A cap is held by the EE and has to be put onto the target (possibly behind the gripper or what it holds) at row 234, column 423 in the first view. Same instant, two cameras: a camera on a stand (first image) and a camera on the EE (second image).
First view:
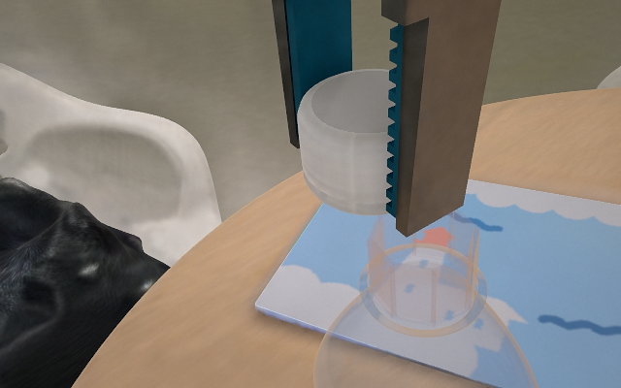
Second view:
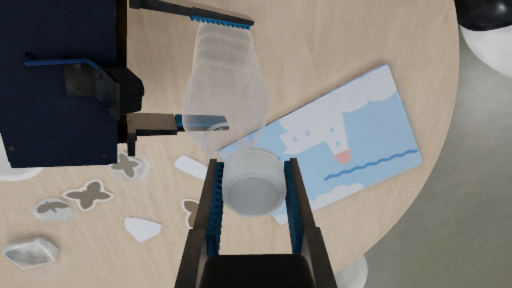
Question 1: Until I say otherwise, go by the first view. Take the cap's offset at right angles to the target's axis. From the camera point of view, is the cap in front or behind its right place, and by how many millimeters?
Behind, 7.7 mm
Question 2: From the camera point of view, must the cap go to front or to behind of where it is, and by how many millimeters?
To front, 7.7 mm
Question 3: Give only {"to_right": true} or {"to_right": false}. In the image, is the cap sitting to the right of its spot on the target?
{"to_right": false}
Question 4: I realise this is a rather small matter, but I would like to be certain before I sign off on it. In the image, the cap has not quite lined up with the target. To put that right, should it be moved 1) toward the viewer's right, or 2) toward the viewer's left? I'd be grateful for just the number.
1
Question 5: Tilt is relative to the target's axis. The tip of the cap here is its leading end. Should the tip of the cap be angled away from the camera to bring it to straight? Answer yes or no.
no
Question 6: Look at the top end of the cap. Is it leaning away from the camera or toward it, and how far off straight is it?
Toward the camera, 5 degrees
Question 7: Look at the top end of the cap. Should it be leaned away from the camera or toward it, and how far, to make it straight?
Away from the camera, 5 degrees
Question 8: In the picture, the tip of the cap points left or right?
left
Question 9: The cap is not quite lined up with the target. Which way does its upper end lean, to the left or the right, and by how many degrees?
To the right, 2°
